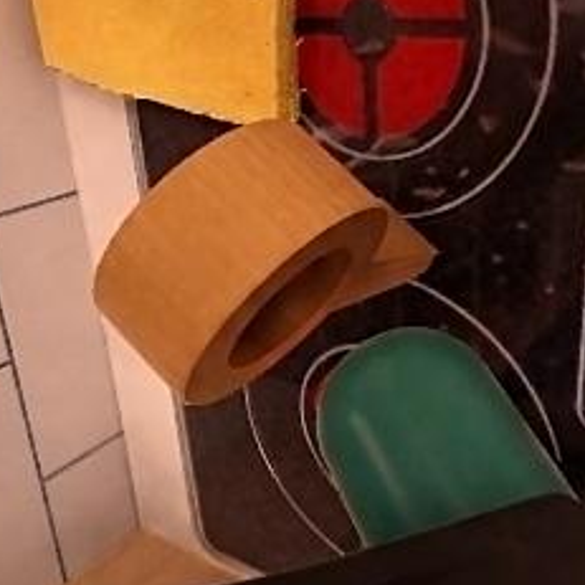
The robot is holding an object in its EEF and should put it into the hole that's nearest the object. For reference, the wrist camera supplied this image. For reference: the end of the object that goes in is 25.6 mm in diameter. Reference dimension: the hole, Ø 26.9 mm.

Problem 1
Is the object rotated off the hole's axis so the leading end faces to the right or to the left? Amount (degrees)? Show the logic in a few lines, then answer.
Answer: Leading end at [367, 349]
20 mm back along its center line: [442, 470]
If it were straight, that would be at [469, 451]
The difference has a component of 32.9 px to the left
At about 7.53 px/mm, that's 32.9 / 7.53 = 4.4 mm
Its tail end leans asin(4.4 / 20) = 13° that way, so its leading end points to the right
So: Right, 13°

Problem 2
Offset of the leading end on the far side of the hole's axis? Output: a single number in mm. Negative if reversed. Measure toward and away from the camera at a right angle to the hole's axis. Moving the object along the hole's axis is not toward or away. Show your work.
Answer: Leading end at [367, 349], hole at [293, 308]
Gap along the axis ≈ 15.1 mm
Pushed straight in, it lands at [294, 276]
Its miss has a component of 21.7 px nearer to the camera
Scale that way ≈ 1.72 px/mm
Offset = 21.7 / 1.72 = 12.6 mm
So: -12.6

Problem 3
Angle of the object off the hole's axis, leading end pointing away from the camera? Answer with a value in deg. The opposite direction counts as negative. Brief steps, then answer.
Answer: If it were straight, the object would be seen about 82° from end-on
It's seen about 69° from end-on
Its tail end leans 82 - 69 = 13° nearer to the camera, so its leading end points further from the camera
So: 13

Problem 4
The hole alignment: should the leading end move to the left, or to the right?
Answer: Left

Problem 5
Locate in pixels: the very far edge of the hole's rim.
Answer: [307, 321]

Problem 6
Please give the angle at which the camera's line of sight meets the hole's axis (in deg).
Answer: 75°

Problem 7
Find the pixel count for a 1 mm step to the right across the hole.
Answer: 6.3
